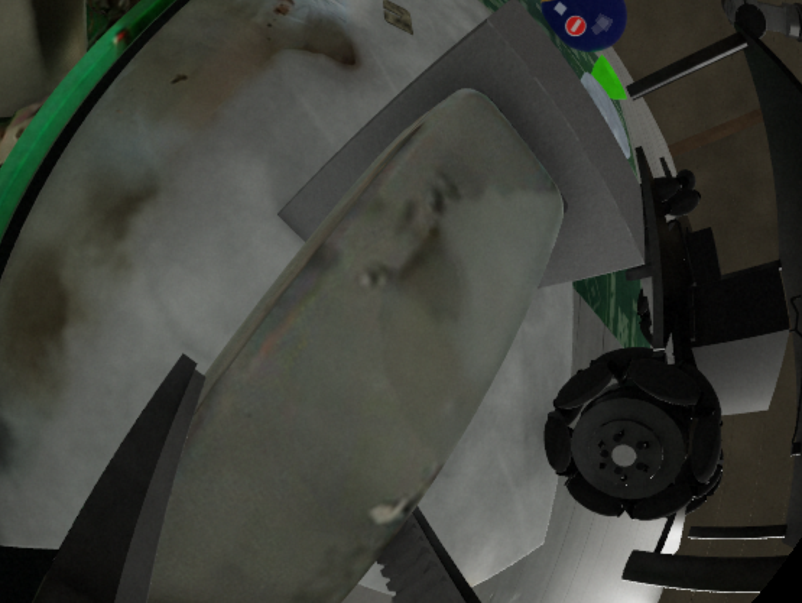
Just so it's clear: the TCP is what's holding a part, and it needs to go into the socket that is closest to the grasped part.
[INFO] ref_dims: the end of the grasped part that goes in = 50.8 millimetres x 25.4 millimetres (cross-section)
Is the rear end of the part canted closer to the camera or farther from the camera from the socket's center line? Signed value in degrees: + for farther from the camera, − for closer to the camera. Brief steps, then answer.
If it were straight, the part would be seen about 35° from end-on
It's seen about 44° from end-on
Its rear end leans 44 - 35 = 9° farther from the camera, so its leading end points closer to the camera
Final answer: 9
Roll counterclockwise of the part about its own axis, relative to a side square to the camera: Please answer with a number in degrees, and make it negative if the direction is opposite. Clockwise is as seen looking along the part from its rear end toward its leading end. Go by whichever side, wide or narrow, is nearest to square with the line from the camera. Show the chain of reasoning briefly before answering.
Across its leading end, its midline runs from [453, 105] to [533, 202]
Square to the camera, that would run from [439, 123] to [552, 190]
So it's rolled about 28° clockwise
Final answer: -28
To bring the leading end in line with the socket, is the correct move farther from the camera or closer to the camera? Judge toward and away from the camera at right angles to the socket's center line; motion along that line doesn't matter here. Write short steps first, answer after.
Leading end at [496, 155], socket at [499, 165]
Gap along the axis ≈ 5.9 mm
Pushed straight in, it lands at [500, 146]
Its miss has a component of 18.6 px closer to the camera
Scale that way ≈ 2.49 px/mm
Offset = 18.6 / 2.49 = 7.5 mm
Final answer: farther
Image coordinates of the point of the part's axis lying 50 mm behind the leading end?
[419, 287]
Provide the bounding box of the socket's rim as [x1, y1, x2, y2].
[421, 83, 572, 231]
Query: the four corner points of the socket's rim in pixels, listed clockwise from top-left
[421, 125], [478, 83], [572, 210], [511, 231]
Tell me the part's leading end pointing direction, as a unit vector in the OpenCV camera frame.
[0.55, -0.76, 0.36]
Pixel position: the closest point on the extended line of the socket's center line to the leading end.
[495, 175]
